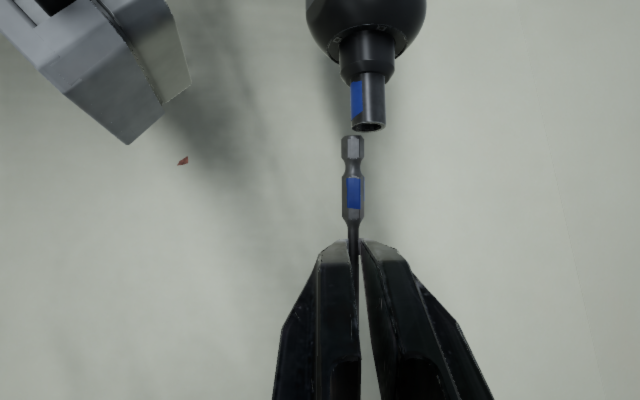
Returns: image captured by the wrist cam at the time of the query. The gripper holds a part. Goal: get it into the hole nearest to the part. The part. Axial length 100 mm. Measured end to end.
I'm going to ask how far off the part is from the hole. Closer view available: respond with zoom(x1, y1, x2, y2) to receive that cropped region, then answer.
zoom(270, 90, 400, 220)
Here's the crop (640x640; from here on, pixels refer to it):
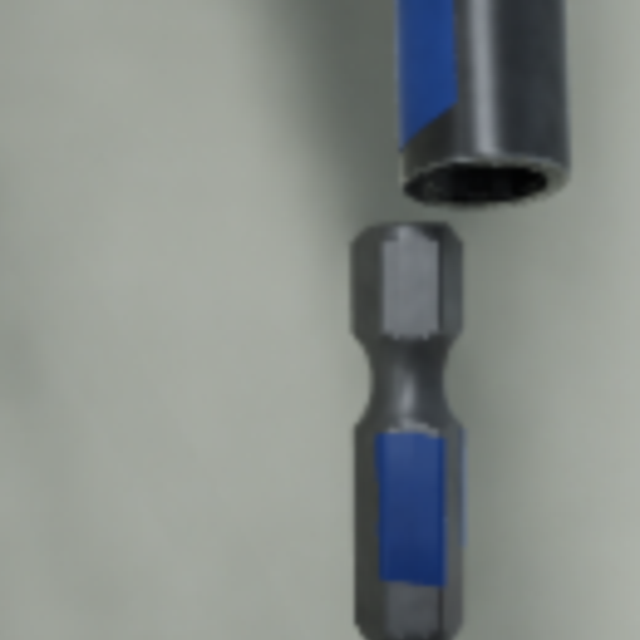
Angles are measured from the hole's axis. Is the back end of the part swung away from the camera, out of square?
Yes
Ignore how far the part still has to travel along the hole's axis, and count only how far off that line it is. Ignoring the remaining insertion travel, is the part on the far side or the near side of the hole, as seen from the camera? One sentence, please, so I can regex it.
It is on the far side.
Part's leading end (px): (406, 224)
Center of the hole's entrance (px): (486, 185)
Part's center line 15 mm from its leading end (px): (408, 462)
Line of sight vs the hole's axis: 73°
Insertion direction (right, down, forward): [-0.02, -1.00, 0.09]
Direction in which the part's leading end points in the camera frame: [-0.02, -0.99, -0.14]
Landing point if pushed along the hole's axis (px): (406, 205)
